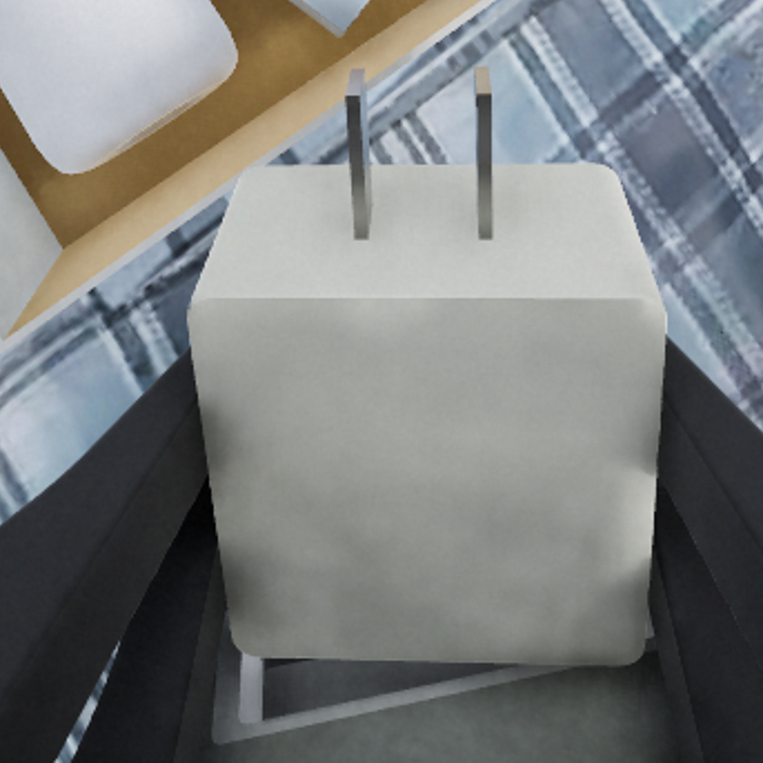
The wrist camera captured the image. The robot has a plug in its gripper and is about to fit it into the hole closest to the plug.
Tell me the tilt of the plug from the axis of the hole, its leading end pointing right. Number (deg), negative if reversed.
-1

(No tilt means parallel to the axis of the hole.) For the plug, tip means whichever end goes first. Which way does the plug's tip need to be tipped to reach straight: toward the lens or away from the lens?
Toward the lens, by 8°.

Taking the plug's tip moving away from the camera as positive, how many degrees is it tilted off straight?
8°

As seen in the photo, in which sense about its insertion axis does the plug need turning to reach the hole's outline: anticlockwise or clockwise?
anticlockwise

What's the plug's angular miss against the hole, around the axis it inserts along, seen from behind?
11 degrees clockwise

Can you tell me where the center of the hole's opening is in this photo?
[439, 575]

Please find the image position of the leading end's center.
[436, 561]

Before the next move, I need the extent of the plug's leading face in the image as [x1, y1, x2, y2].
[236, 475, 641, 671]

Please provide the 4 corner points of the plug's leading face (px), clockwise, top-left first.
[274, 475], [602, 479], [641, 671], [236, 661]

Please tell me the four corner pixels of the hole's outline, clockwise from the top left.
[248, 525], [587, 463], [665, 634], [238, 725]

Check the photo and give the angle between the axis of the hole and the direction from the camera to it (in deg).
42°

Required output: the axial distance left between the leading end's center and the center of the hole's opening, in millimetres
2 mm

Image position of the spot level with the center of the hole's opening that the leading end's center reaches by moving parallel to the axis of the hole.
[437, 577]

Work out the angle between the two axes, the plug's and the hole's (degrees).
8°
